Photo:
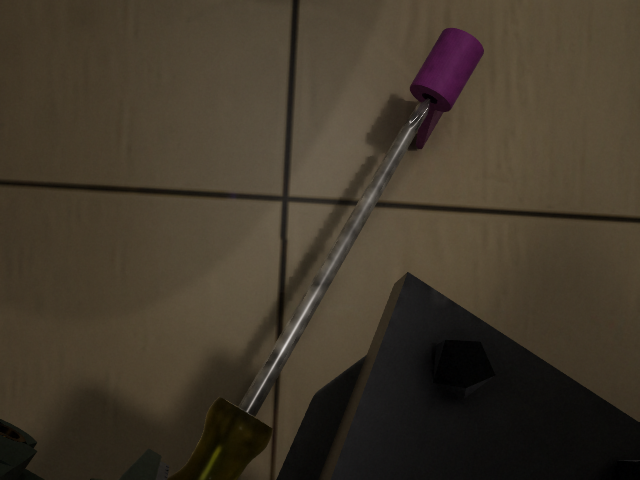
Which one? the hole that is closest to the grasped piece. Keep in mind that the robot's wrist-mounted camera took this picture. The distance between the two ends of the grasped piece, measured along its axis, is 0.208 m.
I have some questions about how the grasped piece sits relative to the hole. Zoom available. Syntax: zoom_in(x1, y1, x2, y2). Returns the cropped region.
zoom_in(370, 70, 470, 170)
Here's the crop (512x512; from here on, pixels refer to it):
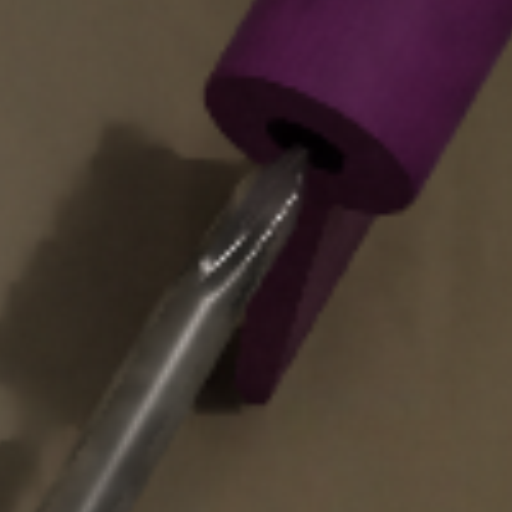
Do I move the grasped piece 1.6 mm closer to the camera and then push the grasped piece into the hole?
Not yet. That move goes the wrong way. Swing the grasped piece's tail end 15° farther from the camera, pivoting on its leading end. Move the grasped piece 1.6 mm farther from the camera. Then slide it straight in.
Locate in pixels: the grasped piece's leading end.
(301, 150)
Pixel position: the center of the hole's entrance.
(307, 146)
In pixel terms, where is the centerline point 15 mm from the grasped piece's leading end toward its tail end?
(208, 309)
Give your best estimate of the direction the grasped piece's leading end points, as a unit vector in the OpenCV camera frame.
[0.49, -0.81, 0.31]
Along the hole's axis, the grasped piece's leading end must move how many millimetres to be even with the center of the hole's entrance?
1.1 mm
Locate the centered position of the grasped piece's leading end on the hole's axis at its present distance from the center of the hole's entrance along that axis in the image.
(299, 159)
